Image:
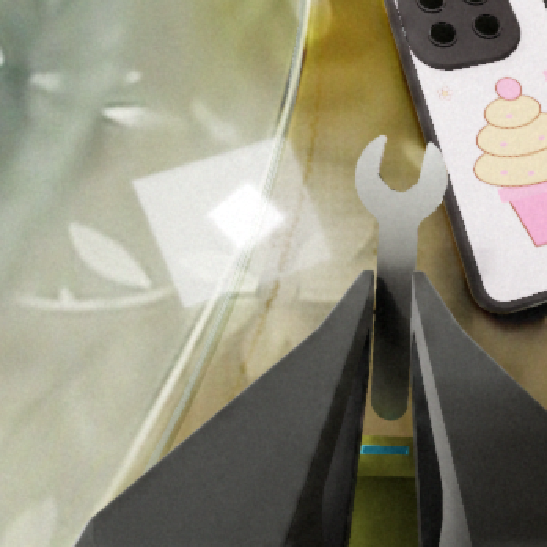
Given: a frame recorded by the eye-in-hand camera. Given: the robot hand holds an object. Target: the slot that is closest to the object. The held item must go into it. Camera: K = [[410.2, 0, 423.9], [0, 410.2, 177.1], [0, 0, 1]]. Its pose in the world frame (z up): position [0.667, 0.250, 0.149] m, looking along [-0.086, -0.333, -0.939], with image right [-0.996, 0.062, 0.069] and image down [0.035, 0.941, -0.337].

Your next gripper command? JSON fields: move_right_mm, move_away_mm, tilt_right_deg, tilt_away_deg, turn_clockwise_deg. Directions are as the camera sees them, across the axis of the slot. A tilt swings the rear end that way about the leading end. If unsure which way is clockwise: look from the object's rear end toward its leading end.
{"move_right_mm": -0.6, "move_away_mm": -5.3, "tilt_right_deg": 0, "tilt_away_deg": -4, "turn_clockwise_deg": -12}
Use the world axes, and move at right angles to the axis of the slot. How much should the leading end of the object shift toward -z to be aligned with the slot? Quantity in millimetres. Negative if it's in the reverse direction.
-4.7
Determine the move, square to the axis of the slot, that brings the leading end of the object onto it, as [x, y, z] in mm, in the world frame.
[0.8, 2.3, 4.7]
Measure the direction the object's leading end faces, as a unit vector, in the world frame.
[0.08, 0.93, -0.37]
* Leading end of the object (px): (388, 418)
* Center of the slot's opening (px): (385, 449)
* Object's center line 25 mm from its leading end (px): (392, 330)
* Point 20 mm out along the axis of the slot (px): (388, 379)
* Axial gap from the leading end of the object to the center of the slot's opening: 5.2 mm
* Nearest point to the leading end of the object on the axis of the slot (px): (385, 431)
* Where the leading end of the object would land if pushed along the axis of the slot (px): (387, 435)
